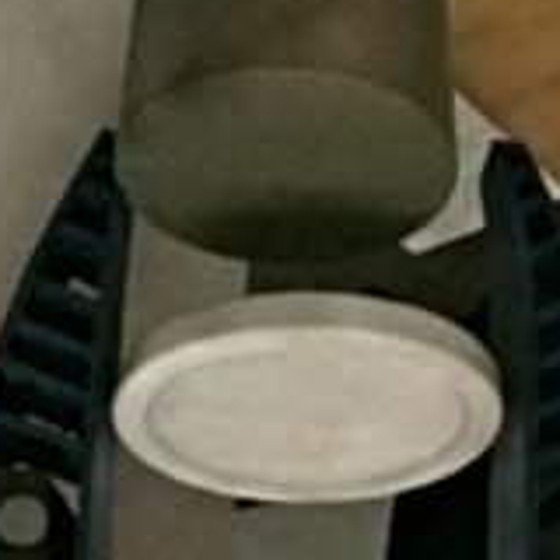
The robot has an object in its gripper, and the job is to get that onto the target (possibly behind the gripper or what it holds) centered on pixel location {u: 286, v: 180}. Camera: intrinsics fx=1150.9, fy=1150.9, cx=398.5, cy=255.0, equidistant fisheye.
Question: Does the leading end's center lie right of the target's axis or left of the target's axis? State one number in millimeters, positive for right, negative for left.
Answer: 3
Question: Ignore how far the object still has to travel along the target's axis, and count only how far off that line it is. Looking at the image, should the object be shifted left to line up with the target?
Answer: Yes
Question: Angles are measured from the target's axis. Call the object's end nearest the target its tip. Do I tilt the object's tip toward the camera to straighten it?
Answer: Yes.
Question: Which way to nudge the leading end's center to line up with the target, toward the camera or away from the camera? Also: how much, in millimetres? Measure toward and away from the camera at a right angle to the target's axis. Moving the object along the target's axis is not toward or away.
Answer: toward, 10 mm
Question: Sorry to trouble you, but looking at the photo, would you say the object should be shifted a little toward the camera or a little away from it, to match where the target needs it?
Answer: toward
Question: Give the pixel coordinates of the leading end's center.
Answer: [308, 390]
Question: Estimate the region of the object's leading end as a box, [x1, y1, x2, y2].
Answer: [118, 287, 498, 466]
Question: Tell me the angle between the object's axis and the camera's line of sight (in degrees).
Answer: 62 degrees
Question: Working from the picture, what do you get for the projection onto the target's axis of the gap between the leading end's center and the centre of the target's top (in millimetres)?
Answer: 21 mm
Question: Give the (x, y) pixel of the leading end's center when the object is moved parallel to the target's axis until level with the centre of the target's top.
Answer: [309, 229]
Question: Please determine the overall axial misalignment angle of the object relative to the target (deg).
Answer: 4 degrees
